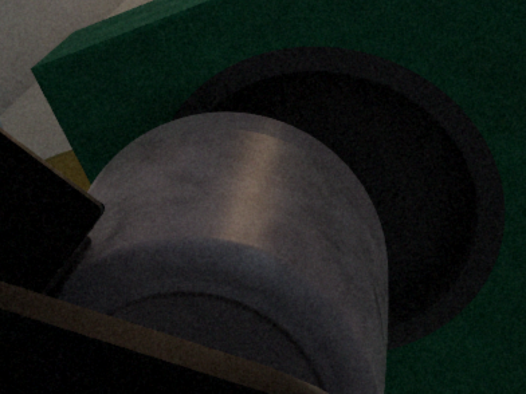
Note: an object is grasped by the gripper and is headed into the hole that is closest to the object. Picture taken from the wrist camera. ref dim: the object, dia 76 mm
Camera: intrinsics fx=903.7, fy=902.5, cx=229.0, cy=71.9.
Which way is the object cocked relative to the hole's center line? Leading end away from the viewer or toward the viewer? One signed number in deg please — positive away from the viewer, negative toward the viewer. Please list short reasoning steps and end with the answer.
If it were straight, the object would be seen about 36° from end-on
It's seen about 17° from end-on
Its tail end leans 36 - 17 = 19° toward the viewer, so its leading end points away from the viewer
Final answer: 19
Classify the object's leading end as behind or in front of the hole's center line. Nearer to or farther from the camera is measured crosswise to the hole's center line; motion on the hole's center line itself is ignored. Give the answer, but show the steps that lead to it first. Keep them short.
Leading end at (226, 268), hole at (321, 211)
Gap along the axis ≈ 27.8 mm
Pushed straight in, it lands at (249, 210)
Its miss has a component of 22.4 px away from the viewer
Scale that way ≈ 3.27 px/mm
Offset = 22.4 / 3.27 = 6.9 mm
Final answer: Behind
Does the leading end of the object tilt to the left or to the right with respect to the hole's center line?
Left
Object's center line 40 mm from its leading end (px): (212, 328)
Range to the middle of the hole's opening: 24.0 cm
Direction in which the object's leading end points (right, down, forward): [0.06, -0.07, 1.00]
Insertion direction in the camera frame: [0.21, -0.36, 0.91]
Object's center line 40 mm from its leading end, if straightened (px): (182, 381)
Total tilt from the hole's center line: 19 degrees
